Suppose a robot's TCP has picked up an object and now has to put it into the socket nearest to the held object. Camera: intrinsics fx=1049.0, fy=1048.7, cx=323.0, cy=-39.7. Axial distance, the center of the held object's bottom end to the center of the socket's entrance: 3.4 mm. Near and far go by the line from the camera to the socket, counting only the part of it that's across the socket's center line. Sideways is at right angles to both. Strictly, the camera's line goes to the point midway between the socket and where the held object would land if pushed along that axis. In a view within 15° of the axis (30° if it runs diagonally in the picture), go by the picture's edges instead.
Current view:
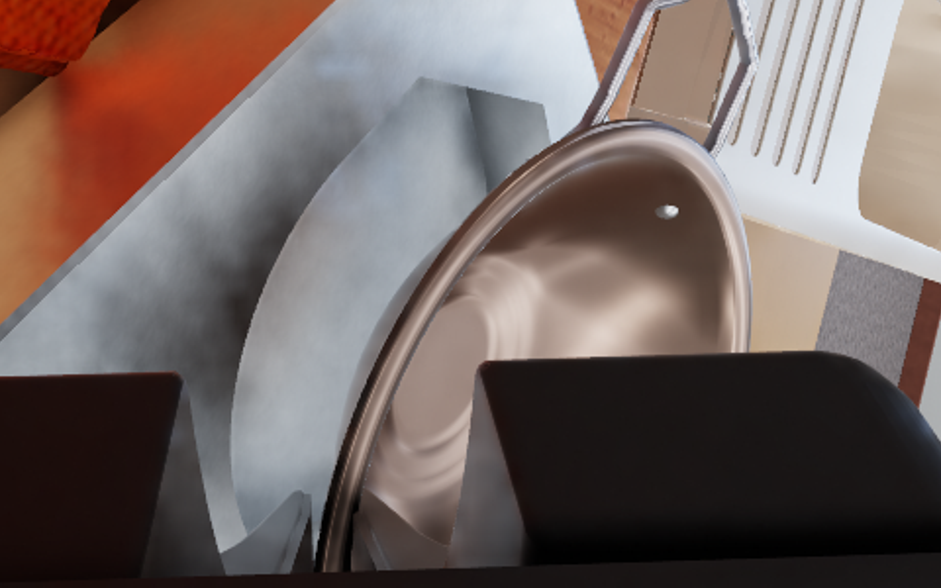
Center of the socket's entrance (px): (423, 334)
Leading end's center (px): (438, 371)
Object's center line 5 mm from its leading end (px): (459, 383)
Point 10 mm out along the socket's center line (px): (468, 358)
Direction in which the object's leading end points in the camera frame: [-0.64, -0.12, 0.75]
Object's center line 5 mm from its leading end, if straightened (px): (460, 383)
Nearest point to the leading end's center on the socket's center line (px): (437, 342)
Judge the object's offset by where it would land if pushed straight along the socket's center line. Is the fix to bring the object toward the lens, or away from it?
Toward the lens, 3.6 mm.
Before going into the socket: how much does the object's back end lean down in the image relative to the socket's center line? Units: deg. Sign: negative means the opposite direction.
+1
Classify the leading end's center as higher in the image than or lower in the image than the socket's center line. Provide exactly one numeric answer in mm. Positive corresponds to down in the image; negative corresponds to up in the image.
+4.2
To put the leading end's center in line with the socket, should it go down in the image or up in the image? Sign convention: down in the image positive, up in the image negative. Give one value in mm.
-4.2
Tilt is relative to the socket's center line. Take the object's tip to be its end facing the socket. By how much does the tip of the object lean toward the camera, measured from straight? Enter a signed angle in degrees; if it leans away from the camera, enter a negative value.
-4°
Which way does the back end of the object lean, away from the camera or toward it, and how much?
Toward the camera, 4 degrees.
